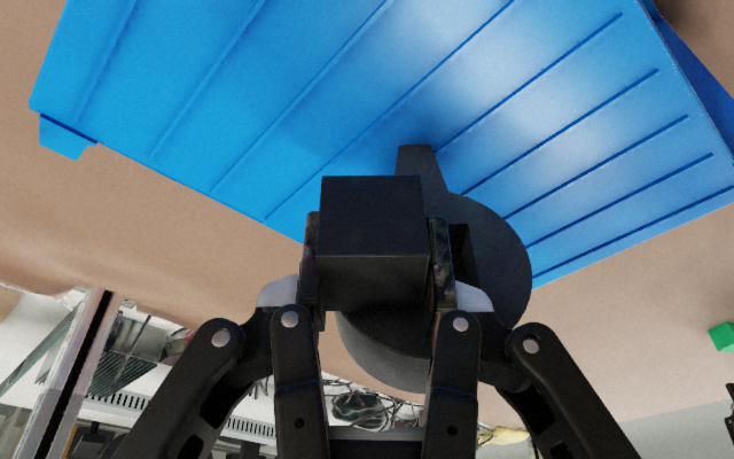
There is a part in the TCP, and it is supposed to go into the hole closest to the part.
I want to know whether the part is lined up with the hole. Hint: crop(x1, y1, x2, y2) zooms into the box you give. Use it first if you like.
crop(170, 79, 550, 459)
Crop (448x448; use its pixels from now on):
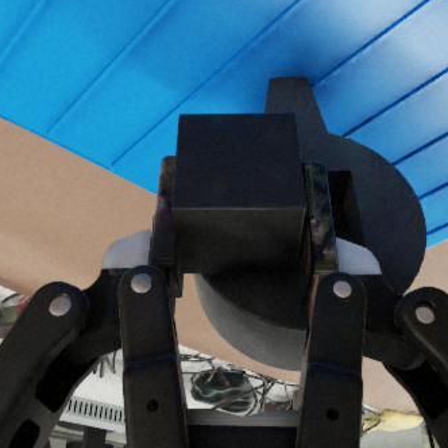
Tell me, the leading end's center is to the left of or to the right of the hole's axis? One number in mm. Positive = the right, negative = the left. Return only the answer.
-21.9
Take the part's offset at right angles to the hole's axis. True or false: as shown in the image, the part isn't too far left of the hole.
False
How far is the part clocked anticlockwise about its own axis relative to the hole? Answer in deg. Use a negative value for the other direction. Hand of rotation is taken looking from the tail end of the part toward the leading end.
0
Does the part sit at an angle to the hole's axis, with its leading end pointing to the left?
Yes
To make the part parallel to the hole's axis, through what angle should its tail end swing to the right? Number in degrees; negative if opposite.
-2
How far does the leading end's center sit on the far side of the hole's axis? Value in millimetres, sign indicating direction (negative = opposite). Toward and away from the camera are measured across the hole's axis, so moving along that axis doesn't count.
-7.2
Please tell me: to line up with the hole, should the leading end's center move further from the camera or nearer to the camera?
Further
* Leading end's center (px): [238, 226]
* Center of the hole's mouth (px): [303, 214]
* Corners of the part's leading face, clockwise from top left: [187, 185], [287, 184], [295, 273], [182, 274]
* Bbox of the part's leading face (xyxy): [182, 184, 295, 274]
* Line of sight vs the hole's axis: 35°
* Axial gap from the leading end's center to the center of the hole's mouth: 2.0 mm
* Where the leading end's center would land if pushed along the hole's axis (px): [238, 229]
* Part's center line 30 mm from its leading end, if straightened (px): [235, 169]
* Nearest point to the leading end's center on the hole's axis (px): [304, 211]
